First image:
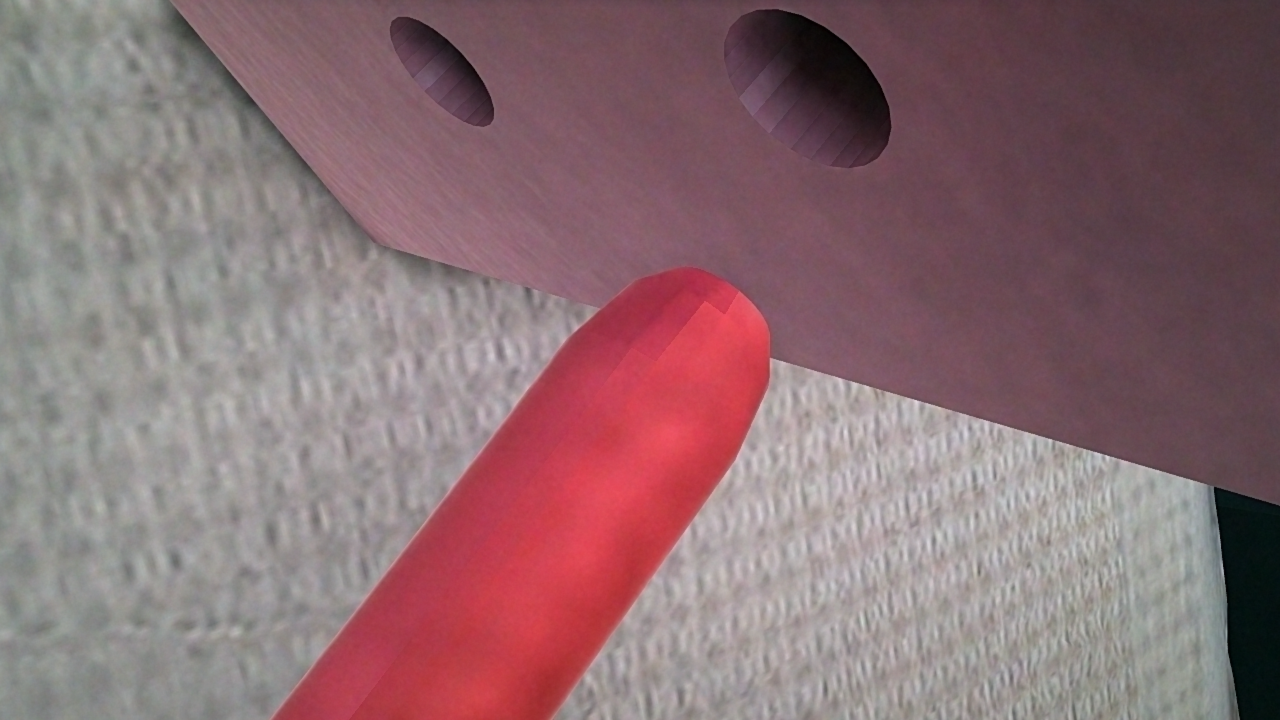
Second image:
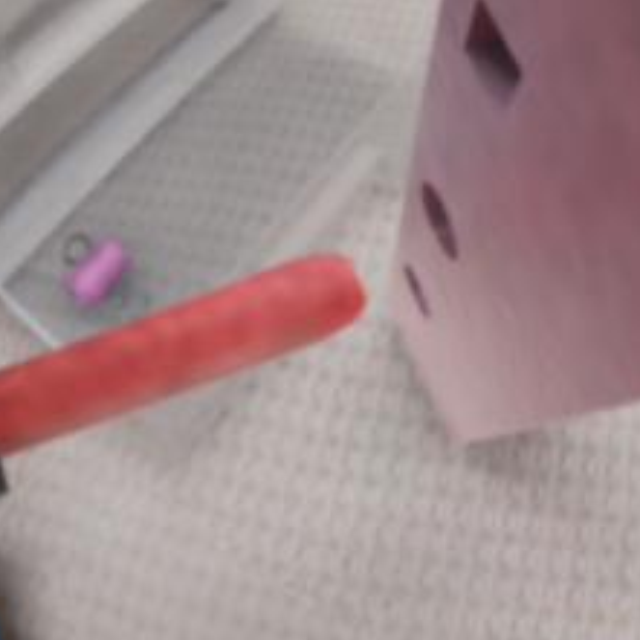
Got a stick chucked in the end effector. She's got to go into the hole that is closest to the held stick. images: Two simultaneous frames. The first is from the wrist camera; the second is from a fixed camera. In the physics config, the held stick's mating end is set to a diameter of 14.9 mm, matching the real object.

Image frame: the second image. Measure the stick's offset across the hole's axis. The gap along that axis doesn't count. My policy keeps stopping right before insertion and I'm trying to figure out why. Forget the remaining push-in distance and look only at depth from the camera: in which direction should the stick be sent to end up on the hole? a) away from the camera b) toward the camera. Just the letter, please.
a

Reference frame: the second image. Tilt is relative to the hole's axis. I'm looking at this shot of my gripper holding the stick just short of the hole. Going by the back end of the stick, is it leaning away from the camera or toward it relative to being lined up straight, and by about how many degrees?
Toward the camera, 2.5°

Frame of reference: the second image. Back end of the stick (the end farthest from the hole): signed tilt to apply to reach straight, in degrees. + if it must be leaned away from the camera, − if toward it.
2.5°

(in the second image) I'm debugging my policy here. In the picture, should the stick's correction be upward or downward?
Upward

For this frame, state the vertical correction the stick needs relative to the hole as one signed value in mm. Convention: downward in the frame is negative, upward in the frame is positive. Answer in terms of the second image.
+4.7 mm

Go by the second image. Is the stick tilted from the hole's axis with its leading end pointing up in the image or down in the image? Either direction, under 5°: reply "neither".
neither
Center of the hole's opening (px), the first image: x=804, y=92
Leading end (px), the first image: x=718, y=309
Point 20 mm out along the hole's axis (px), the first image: x=654, y=270
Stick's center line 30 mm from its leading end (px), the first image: x=465, y=639
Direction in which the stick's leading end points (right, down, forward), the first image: [0.57, -0.73, 0.37]
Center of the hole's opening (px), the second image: x=438, y=220
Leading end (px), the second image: x=356, y=281
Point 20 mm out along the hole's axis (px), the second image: x=336, y=260
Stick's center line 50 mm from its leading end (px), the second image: x=87, y=378
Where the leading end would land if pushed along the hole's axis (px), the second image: x=452, y=243
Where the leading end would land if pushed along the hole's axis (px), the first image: x=849, y=147
